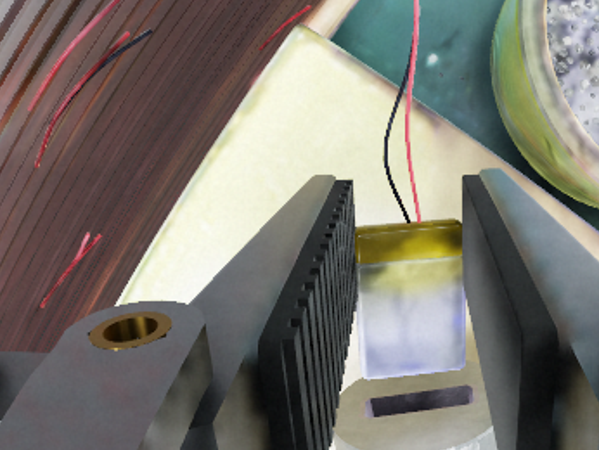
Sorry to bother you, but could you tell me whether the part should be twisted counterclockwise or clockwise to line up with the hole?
Clockwise

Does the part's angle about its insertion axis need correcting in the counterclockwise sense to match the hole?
No.

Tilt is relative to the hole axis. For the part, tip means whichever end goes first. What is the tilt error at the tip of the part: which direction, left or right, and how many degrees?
Left, 7°

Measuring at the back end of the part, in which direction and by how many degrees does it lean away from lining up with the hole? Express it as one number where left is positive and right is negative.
-7°

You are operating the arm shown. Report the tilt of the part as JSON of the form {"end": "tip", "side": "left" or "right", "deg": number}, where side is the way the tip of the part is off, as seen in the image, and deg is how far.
{"end": "tip", "side": "left", "deg": 7}

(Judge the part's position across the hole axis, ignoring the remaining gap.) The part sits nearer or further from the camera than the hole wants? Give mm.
Nearer, 1.5 mm.

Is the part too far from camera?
No
